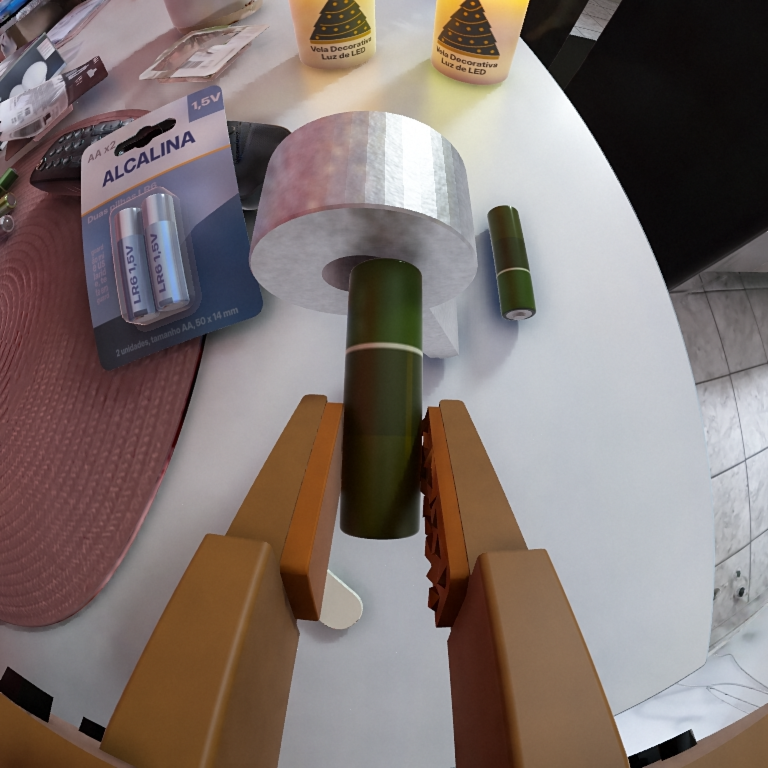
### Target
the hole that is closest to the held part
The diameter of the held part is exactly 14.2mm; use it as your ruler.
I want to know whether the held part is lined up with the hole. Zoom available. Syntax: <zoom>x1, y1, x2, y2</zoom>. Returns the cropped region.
<zoom>110, 140, 530, 560</zoom>
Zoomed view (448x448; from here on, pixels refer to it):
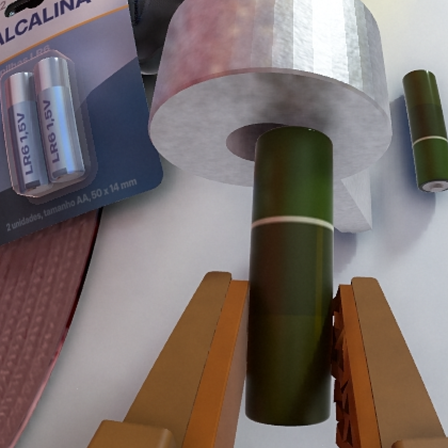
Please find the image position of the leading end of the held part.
[294, 136]
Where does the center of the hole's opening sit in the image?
[269, 144]
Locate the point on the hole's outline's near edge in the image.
[268, 122]
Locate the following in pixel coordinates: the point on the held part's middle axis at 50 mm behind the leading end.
[287, 418]
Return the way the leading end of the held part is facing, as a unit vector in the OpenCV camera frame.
[0.02, -0.98, 0.18]
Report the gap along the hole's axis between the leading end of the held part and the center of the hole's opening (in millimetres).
0.8 mm
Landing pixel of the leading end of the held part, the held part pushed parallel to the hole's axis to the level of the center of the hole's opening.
[294, 132]
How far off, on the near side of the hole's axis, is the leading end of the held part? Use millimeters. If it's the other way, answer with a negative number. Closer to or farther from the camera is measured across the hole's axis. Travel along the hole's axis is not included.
+5.4
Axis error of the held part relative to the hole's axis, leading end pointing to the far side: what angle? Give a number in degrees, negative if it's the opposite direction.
-0.9
